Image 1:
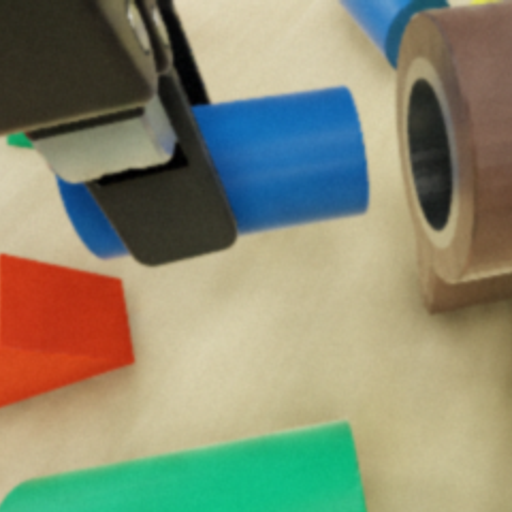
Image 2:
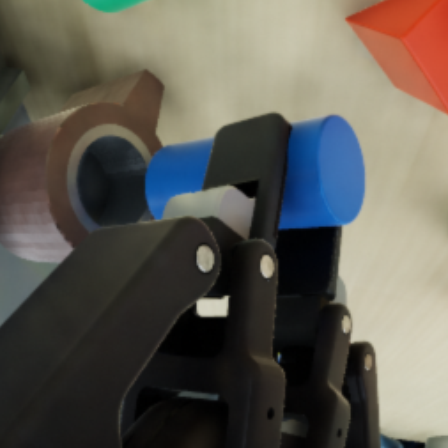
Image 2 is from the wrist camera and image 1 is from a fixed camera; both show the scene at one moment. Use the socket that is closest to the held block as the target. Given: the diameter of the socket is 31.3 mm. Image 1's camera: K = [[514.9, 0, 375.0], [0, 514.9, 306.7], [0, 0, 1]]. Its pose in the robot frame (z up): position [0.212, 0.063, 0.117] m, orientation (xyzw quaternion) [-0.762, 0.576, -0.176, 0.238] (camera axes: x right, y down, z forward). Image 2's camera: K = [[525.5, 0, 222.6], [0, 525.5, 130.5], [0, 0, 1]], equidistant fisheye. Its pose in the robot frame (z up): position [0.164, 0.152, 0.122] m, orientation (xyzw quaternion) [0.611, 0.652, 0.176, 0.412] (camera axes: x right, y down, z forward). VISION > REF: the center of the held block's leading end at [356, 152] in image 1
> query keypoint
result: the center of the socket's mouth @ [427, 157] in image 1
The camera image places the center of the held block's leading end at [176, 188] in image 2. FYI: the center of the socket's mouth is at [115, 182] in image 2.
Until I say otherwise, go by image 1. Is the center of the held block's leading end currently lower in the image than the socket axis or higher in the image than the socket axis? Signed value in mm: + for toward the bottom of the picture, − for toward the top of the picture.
-3.6
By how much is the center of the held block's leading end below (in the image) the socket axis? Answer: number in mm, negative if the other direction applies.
-3.6
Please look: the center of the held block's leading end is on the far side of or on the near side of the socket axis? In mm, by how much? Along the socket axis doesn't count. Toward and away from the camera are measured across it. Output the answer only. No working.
far side, 15.2 mm
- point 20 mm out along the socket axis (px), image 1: [334, 173]
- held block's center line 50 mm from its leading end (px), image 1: [136, 187]
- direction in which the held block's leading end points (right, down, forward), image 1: [0.97, -0.19, 0.13]
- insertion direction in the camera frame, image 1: [0.97, -0.19, 0.13]
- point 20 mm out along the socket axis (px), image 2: [158, 177]
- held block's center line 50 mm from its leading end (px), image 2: [309, 173]
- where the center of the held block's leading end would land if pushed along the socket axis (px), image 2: [150, 191]
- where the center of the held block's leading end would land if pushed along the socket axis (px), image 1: [408, 144]
